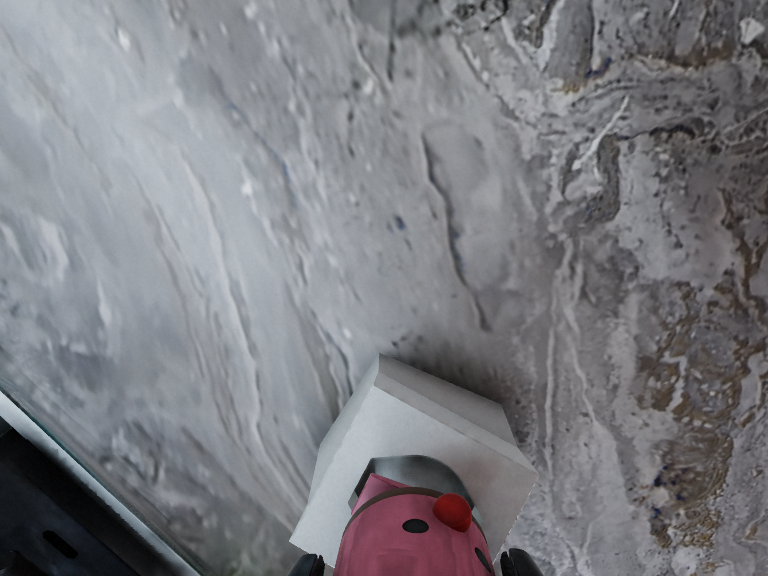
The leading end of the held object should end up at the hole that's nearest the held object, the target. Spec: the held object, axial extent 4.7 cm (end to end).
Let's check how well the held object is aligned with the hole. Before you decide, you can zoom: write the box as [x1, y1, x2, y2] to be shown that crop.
[260, 296, 540, 576]
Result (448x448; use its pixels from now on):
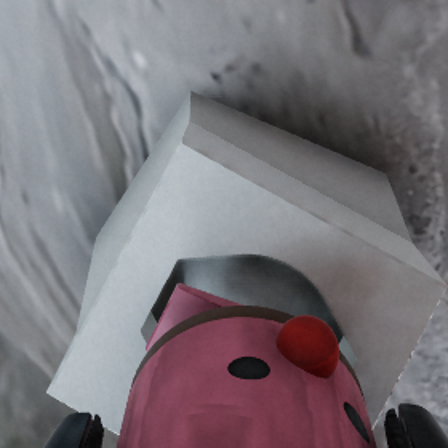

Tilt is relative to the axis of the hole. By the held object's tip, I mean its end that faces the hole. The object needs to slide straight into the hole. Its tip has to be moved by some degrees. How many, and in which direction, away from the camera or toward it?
8 degrees, away from the camera.

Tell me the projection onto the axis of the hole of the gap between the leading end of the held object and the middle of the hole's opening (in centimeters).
0.16

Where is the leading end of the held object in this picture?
[245, 351]

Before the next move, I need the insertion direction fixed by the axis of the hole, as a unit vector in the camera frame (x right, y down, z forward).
[0.04, 0.05, 1.00]

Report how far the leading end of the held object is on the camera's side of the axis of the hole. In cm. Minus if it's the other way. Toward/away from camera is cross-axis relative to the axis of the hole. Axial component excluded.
-0.03

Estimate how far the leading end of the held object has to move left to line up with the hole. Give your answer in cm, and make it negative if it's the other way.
-0.05

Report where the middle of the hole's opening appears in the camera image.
[247, 345]

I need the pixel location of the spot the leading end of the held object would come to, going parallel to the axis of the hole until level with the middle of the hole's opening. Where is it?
[244, 346]

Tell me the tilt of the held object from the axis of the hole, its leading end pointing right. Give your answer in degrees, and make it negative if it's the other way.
1
